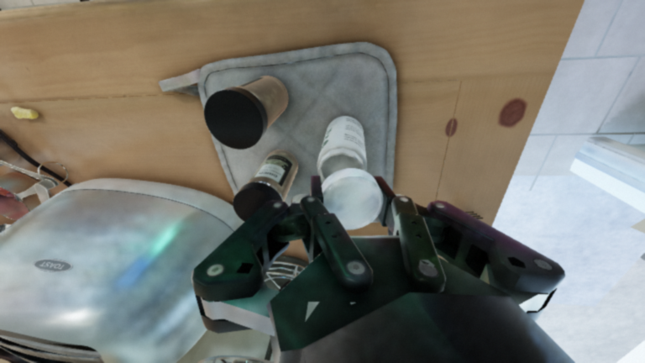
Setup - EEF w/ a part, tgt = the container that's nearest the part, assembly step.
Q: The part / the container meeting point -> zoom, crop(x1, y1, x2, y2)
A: crop(270, 100, 390, 220)
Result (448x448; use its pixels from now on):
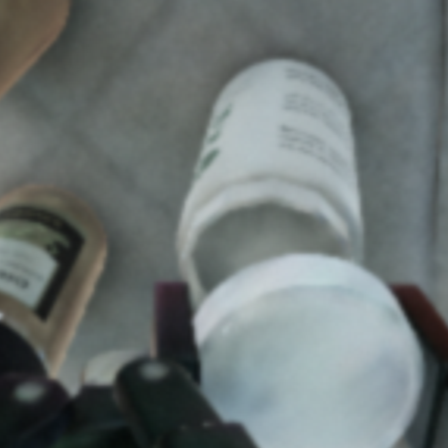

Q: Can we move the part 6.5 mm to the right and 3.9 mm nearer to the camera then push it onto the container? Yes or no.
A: No. That move goes the wrong way. Swing the part's rear end 9 degrees to the left and 4 degrees further from the camera, pivoting on its leading end. Move the part 6.5 mm to the left and 3.9 mm nearer to the camera. Then slide it straight on.

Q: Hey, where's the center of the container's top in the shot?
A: (266, 275)

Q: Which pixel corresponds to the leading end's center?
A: (296, 355)

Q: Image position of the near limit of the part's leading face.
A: (300, 252)

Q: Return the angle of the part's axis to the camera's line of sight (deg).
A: 33 degrees

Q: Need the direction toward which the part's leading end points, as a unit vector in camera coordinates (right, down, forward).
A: [-0.05, -0.47, 0.88]

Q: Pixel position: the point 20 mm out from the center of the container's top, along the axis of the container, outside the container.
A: (262, 328)

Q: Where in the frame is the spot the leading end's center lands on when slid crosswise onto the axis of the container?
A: (261, 336)

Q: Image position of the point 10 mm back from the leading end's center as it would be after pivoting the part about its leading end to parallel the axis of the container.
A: (295, 388)

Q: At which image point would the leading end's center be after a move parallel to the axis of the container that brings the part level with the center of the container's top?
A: (296, 292)

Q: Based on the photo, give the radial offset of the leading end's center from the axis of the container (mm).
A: 7.5 mm
